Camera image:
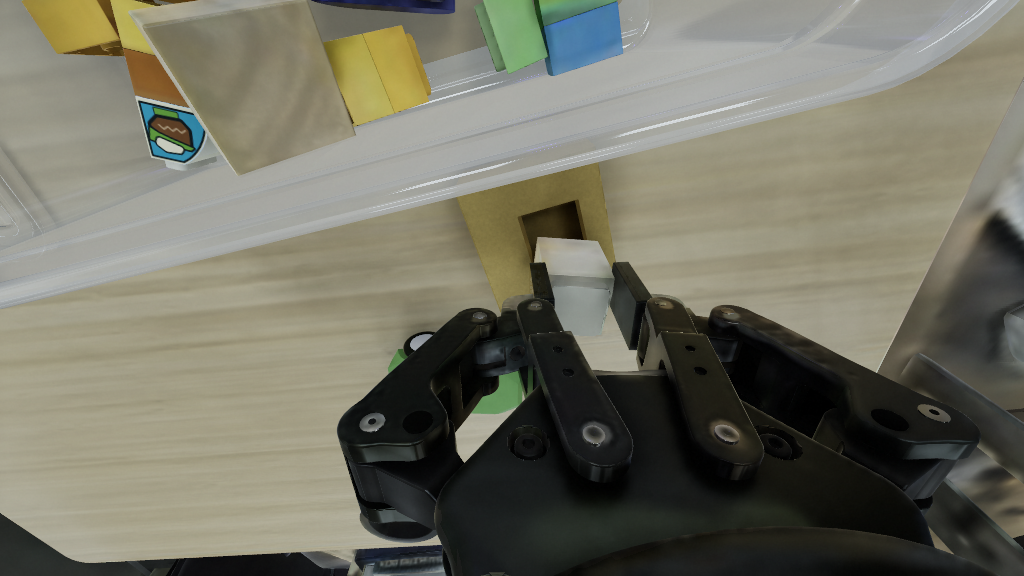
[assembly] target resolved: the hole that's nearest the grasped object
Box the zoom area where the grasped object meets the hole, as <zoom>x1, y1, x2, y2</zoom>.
<zoom>410, 150, 630, 370</zoom>
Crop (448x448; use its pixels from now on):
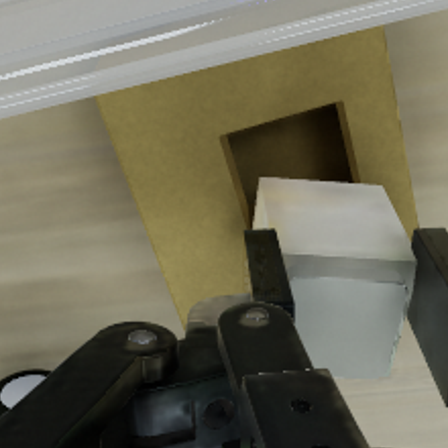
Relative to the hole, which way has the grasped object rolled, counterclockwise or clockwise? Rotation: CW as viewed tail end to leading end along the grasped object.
clockwise
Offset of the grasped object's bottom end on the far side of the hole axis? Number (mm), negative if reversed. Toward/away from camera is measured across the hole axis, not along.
14.0
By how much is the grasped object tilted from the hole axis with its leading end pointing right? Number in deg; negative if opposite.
-1
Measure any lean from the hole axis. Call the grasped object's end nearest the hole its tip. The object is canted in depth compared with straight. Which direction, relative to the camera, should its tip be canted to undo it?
Away from the camera
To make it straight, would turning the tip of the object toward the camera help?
No
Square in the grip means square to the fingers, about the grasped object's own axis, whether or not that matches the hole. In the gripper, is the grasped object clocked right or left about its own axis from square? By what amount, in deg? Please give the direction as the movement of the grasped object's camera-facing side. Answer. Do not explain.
6° right
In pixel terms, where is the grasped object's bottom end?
[311, 235]
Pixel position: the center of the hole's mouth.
[294, 175]
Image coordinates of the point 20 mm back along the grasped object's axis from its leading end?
[322, 274]
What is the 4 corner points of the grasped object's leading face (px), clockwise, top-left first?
[259, 176], [382, 184], [358, 288], [245, 281]
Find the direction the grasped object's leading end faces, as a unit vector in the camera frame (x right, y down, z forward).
[-0.02, -0.53, 0.84]
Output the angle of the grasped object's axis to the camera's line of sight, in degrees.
30
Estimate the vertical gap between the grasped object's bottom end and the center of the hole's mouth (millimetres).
8.8
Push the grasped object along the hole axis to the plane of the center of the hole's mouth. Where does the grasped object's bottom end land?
[307, 220]
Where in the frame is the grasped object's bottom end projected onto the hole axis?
[298, 188]
